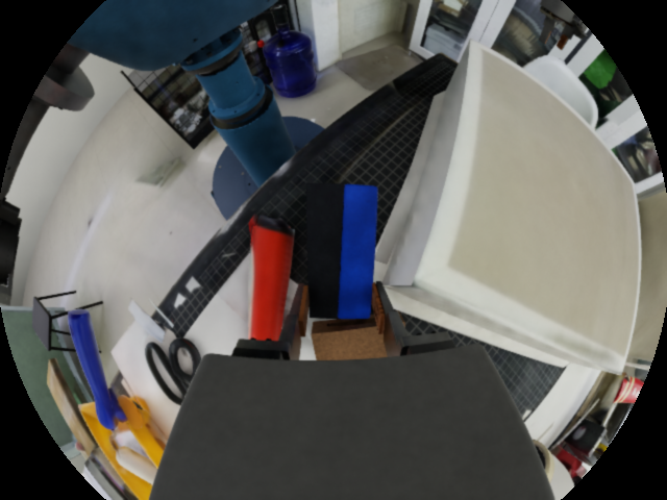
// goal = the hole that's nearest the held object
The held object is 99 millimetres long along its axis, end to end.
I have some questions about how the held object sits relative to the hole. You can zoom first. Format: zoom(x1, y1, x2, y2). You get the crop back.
zoom(250, 150, 450, 350)
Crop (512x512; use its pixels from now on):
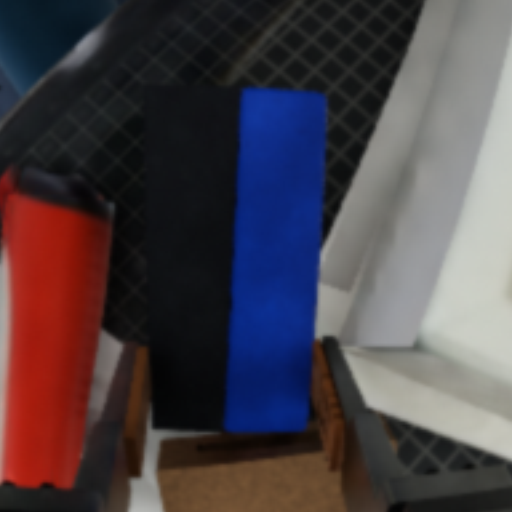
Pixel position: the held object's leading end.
(227, 431)
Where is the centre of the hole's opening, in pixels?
(275, 441)
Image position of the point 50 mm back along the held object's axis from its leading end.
(234, 269)
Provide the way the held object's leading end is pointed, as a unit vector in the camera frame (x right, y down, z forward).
[-0.03, 0.97, 0.23]
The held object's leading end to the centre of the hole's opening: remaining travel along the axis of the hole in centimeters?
0.47 cm
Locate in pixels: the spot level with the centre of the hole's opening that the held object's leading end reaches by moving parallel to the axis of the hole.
(229, 444)
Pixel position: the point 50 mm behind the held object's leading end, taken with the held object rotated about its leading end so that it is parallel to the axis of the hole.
(206, 270)
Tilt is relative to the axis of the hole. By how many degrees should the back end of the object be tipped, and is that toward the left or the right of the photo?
8.8°, toward the left.
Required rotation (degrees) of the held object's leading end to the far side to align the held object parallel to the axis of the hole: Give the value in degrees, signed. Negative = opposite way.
-0.2
